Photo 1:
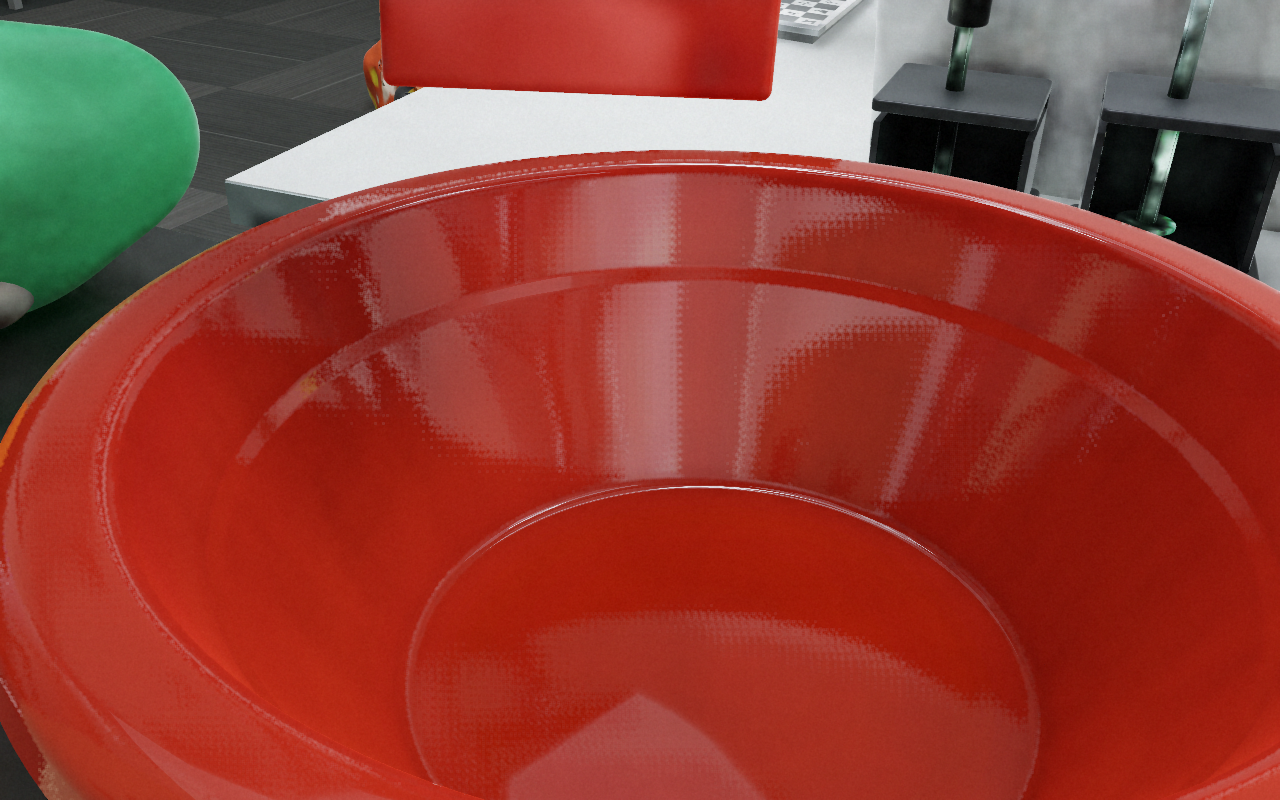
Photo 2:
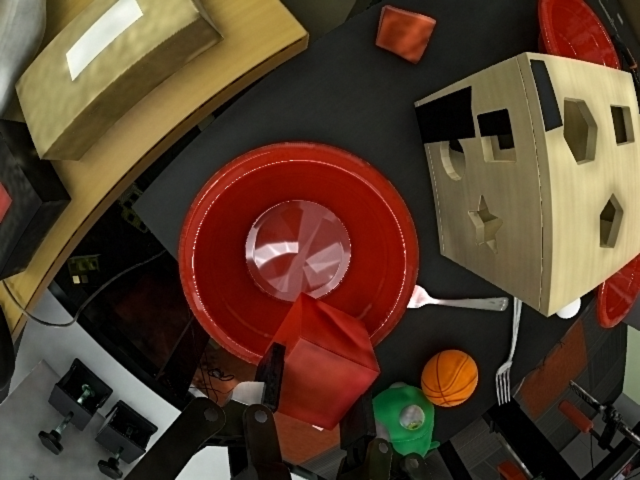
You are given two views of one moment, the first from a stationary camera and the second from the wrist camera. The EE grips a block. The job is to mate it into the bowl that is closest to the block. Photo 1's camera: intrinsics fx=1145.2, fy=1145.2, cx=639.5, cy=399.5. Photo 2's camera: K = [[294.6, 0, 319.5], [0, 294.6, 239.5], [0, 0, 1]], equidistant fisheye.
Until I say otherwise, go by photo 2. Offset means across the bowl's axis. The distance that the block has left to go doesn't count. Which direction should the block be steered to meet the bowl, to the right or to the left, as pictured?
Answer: It should be steered to the left.
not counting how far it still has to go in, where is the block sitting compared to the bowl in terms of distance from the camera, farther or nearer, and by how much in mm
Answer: farther, 31.8 mm
